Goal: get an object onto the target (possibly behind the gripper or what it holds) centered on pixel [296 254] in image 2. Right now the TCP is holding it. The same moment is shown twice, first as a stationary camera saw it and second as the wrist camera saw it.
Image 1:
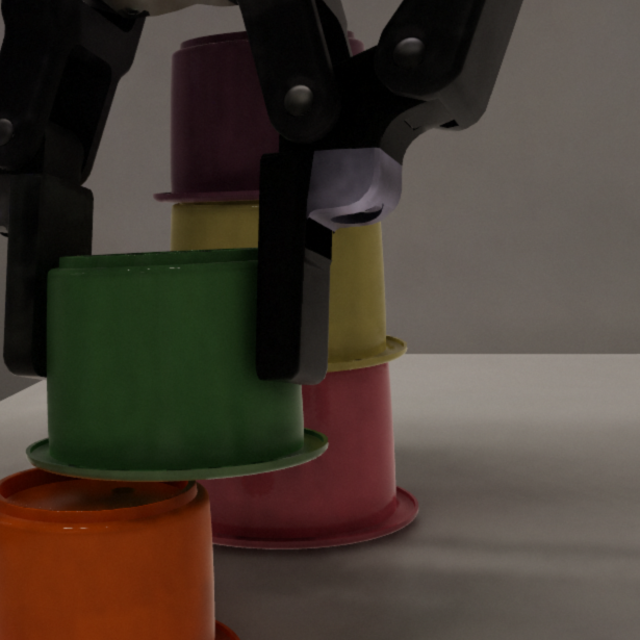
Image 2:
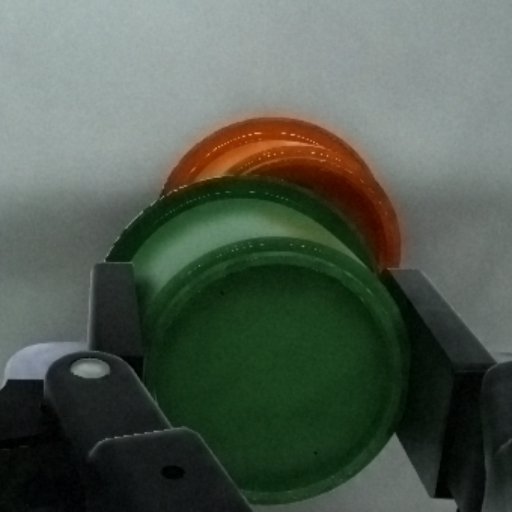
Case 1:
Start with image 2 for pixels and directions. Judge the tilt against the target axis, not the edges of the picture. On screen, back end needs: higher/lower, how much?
Higher, 3°
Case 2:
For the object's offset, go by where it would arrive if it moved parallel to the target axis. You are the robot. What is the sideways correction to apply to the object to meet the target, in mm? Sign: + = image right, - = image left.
+11 mm
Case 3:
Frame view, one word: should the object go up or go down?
up
